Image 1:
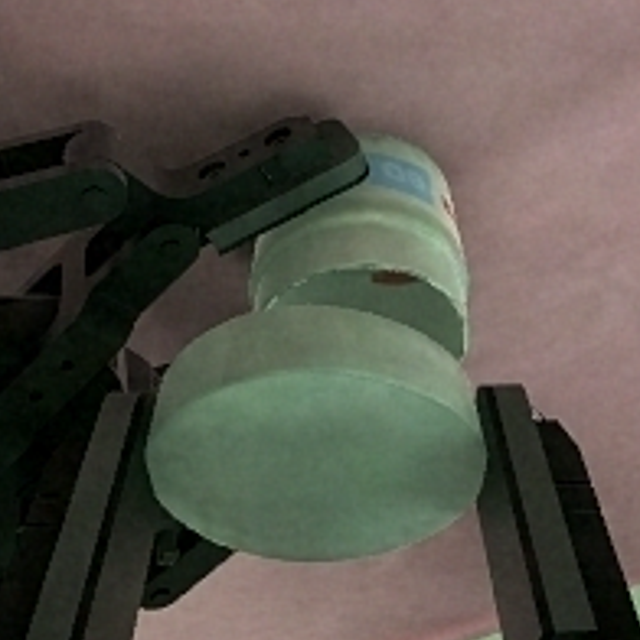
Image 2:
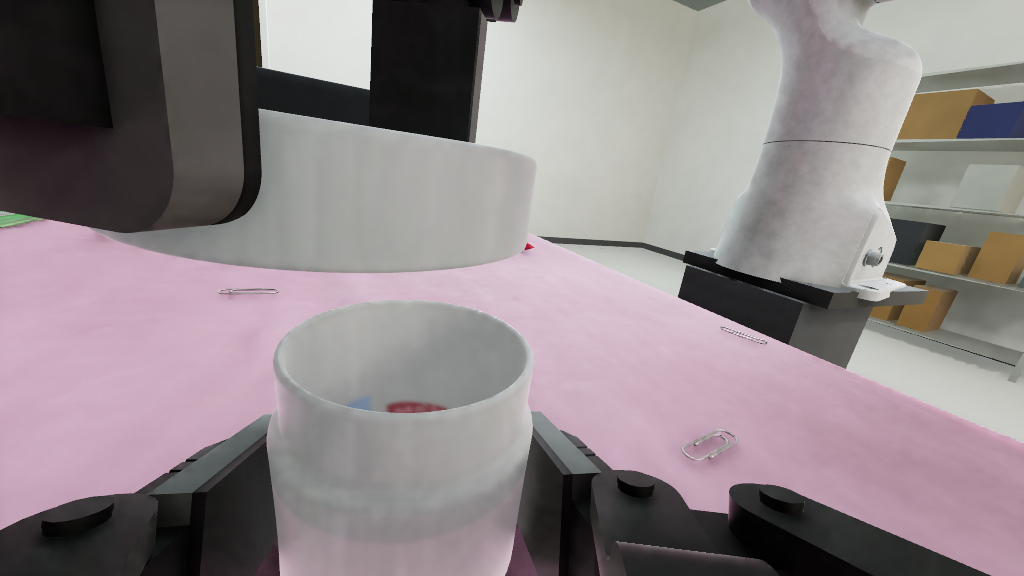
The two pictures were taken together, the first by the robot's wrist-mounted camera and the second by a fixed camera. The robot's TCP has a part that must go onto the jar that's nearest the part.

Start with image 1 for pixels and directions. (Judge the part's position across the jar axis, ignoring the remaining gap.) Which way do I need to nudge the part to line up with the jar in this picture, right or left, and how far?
Right, 8 mm
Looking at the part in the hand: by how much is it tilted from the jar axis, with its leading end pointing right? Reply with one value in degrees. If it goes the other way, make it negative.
0
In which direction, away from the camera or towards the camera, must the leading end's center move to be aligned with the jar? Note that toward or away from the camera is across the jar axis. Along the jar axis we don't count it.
Away
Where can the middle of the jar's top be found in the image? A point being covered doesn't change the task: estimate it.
[359, 344]
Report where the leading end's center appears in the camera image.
[317, 409]
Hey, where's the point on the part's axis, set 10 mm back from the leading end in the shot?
[315, 462]
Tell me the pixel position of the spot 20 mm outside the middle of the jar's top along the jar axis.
[361, 428]
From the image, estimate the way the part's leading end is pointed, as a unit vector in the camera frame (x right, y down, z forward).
[-0.02, -0.56, 0.83]
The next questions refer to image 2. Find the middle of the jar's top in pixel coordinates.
[413, 340]
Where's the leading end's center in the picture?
[350, 225]
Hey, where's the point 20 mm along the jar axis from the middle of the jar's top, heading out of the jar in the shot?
[419, 235]
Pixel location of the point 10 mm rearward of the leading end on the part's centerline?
[351, 156]
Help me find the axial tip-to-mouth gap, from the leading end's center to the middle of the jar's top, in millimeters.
22
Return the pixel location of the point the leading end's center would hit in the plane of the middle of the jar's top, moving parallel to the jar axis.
[349, 350]
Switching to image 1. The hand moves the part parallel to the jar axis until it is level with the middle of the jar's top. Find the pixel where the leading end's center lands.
[320, 317]
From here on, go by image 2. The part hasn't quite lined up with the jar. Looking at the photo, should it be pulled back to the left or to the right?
It should be pulled back to the right.
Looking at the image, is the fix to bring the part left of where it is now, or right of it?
The fix is to bring it right.
